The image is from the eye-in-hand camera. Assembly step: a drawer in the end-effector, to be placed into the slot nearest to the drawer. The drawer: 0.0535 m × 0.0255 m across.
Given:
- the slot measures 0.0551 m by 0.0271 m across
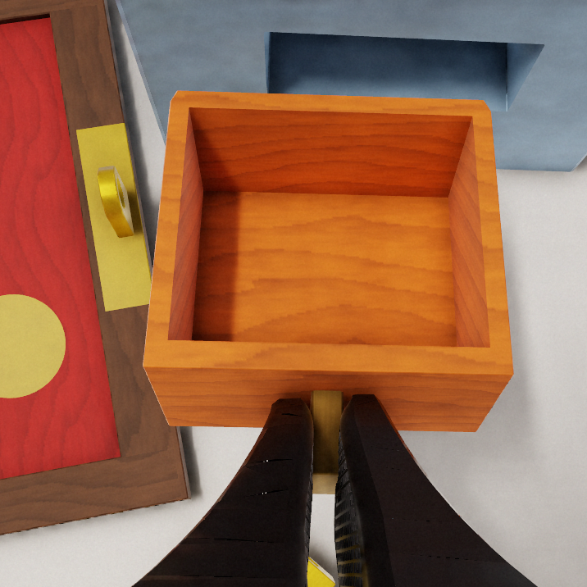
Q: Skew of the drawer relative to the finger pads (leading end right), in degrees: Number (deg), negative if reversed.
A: 0
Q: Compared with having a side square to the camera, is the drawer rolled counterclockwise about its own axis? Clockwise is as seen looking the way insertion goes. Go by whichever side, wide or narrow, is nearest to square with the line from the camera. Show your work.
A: Across its leading end, its midline runs from (183, 137) to (472, 145)
Square to the camera, that would run from (184, 140) to (472, 142)
So it's rolled about 2° clockwise
So: no
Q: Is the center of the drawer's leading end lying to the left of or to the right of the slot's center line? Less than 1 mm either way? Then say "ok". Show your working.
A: Leading end at (328, 141), slot at (396, 75)
Gap along the axis ≈ 24.6 mm
Pushed straight in, it lands at (331, 16)
Its miss has a component of 65.5 px left
Scale that way ≈ 5.03 px/mm
Offset = 65.5 / 5.03 = 13.0 mm
So: left
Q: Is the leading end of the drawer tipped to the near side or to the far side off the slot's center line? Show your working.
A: If it were straight, the drawer would be seen about 65° from end-on
It's seen about 50° from end-on
Its tail end leans 65 - 50 = 15° to the near side, so its leading end points to the far side
So: far side
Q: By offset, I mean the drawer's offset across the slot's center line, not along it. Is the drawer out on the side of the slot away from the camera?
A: No
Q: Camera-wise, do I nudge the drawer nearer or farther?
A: farther
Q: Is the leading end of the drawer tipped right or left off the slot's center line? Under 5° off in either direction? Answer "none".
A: none
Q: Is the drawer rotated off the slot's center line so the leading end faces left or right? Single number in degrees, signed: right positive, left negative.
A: -1
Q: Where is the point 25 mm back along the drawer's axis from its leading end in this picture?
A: (327, 260)
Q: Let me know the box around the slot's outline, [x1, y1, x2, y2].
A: [263, 31, 545, 111]
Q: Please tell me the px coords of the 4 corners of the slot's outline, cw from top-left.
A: (263, 31), (545, 44), (507, 111), (267, 101)
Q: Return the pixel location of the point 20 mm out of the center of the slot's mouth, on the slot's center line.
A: (395, 165)
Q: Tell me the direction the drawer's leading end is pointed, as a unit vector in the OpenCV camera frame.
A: [0.01, -0.93, 0.37]
